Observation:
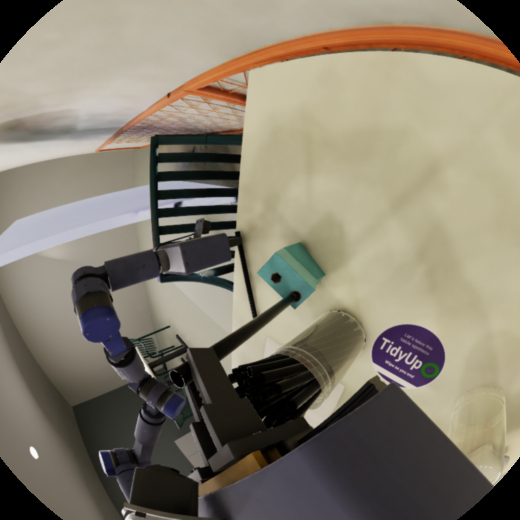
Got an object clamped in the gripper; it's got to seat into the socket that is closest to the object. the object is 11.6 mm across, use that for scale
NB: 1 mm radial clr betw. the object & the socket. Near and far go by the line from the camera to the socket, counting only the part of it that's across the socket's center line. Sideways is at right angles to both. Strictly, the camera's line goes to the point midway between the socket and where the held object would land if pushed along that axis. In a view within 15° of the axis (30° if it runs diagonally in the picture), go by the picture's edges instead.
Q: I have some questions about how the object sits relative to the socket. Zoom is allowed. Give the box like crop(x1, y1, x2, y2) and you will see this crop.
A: crop(250, 240, 350, 340)
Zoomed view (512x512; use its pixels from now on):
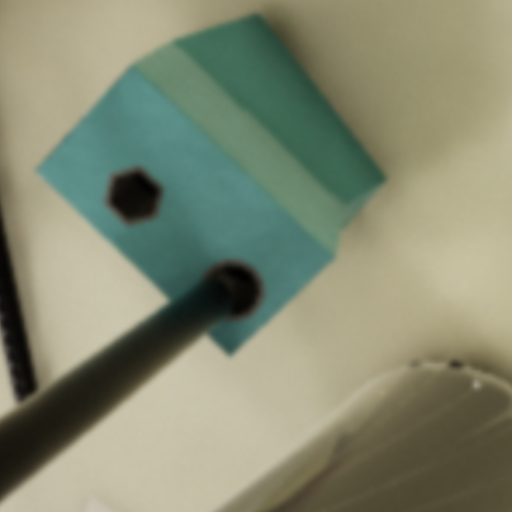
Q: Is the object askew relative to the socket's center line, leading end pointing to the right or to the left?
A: Right
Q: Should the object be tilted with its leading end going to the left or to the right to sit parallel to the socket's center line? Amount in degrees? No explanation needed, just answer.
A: Left, 10 degrees
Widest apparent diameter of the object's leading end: 45 px
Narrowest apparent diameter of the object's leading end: 42 px
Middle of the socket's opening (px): (232, 290)
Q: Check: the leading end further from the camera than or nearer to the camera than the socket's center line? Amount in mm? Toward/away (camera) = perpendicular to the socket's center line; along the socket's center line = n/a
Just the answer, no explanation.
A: Further, 3.7 mm
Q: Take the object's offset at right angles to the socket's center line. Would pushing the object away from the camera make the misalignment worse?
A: Yes
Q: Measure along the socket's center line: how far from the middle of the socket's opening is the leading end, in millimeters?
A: Can't tell exactly from this far: roughly 0 to 12 mm. A closer look would help.
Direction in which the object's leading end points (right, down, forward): [0.43, -0.08, 0.90]
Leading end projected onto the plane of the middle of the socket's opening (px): (212, 296)
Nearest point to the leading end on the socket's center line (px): (230, 293)
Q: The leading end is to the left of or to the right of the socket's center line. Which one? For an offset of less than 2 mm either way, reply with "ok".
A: Left
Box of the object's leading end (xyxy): [189, 278, 233, 322]
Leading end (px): (211, 300)
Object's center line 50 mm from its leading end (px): (139, 355)
